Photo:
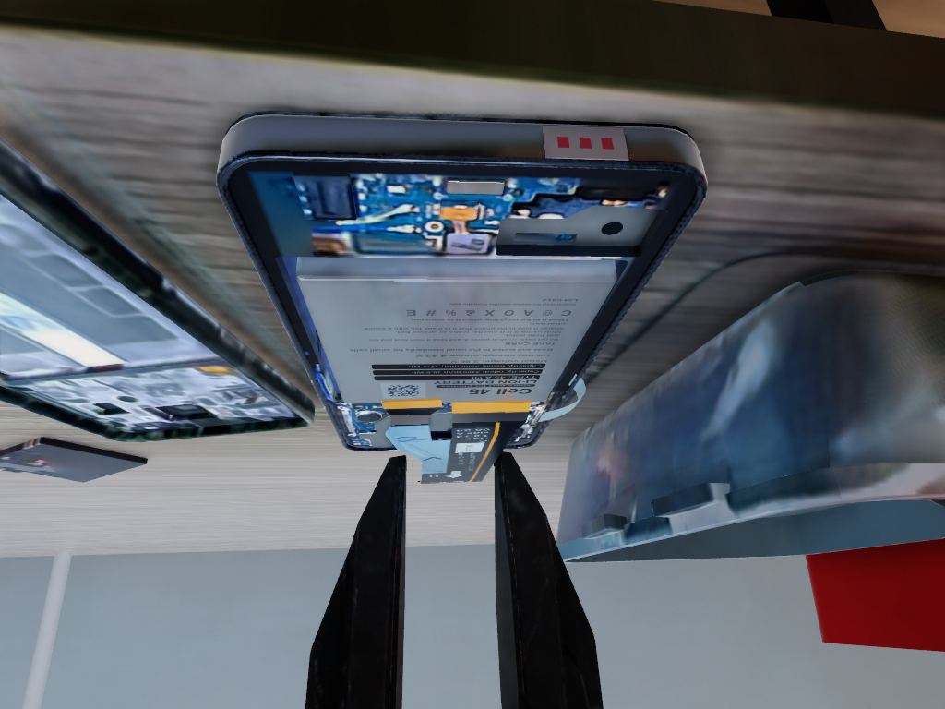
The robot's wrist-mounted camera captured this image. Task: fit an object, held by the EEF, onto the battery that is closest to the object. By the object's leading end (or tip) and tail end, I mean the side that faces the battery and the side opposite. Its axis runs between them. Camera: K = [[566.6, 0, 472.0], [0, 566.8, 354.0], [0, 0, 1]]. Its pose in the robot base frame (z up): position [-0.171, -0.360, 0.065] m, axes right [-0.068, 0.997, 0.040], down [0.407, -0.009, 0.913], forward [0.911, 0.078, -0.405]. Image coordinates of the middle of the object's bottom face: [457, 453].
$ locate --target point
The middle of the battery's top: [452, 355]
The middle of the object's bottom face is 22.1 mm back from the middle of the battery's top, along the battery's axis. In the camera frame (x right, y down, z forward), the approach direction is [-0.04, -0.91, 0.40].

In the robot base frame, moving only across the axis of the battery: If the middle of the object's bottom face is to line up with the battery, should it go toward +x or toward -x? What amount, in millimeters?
6.6 mm -x

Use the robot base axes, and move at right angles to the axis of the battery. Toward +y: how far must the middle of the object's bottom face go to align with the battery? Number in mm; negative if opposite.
-0.8

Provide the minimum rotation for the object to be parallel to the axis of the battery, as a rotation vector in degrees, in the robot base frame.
[0, -3, 0]

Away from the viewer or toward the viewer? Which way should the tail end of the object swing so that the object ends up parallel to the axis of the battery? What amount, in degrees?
3.4 deg toward

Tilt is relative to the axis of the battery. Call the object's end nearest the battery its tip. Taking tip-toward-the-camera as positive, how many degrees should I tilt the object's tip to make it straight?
-3.4 degrees

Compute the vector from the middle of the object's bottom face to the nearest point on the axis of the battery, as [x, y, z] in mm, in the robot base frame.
[-6.6, -0.8, 0.0]

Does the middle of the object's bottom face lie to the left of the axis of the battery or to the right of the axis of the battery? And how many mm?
0.5 mm right

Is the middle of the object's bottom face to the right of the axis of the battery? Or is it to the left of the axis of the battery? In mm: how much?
0.5 mm right

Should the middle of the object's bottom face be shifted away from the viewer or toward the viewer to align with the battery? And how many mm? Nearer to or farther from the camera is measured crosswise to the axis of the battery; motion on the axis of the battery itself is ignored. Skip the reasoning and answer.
6.6 mm toward
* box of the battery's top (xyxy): [291, 277, 620, 404]
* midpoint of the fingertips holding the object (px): [450, 457]
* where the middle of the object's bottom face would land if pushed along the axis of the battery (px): [455, 365]
